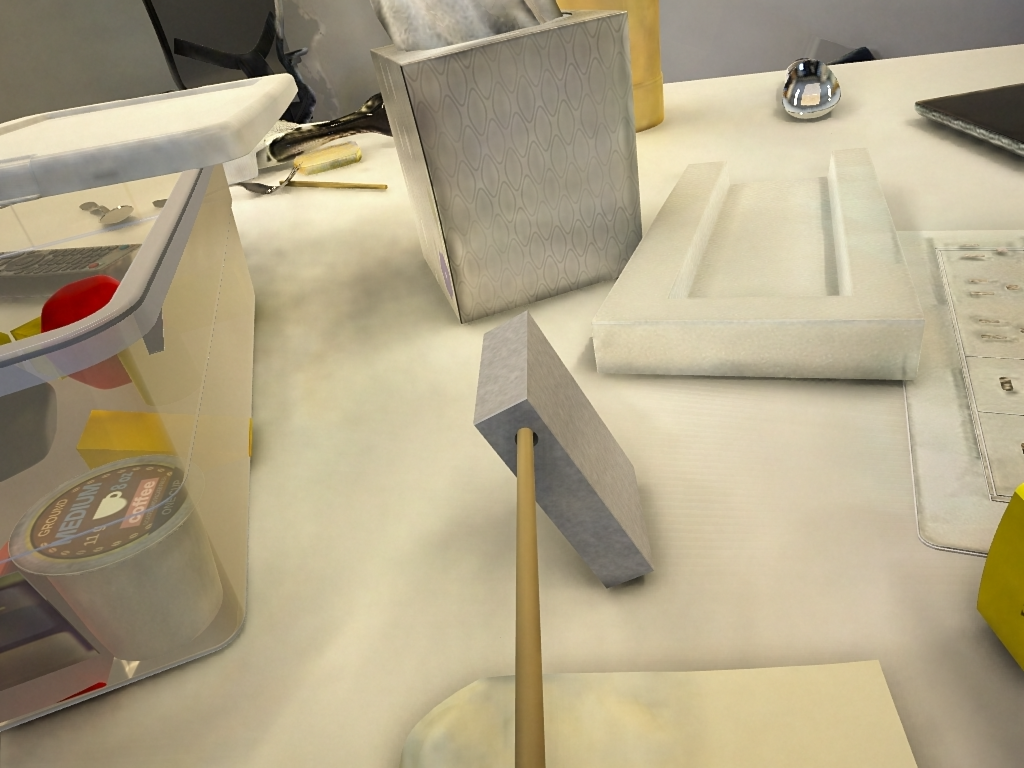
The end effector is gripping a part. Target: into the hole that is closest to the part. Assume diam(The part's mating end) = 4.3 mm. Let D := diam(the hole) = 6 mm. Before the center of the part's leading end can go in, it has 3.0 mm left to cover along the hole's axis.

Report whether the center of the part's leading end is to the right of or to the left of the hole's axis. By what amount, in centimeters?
left, 0.04 cm

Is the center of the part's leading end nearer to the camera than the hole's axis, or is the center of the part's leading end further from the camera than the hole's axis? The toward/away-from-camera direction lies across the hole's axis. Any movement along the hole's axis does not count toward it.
nearer

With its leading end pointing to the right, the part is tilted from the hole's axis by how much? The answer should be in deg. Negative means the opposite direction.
-1.0

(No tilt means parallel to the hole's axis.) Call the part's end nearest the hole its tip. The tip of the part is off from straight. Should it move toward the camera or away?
away

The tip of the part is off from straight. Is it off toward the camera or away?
toward

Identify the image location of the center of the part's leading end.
(525, 432)

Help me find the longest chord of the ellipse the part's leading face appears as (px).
15 px

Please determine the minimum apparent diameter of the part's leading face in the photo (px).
10 px

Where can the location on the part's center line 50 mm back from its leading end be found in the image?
(528, 627)

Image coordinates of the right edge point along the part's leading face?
(532, 432)

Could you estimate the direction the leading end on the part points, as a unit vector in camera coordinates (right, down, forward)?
[0.00, -0.68, 0.73]

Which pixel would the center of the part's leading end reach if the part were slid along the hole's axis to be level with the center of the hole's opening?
(525, 425)

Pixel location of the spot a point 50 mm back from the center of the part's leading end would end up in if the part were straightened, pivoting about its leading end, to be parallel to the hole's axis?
(523, 602)
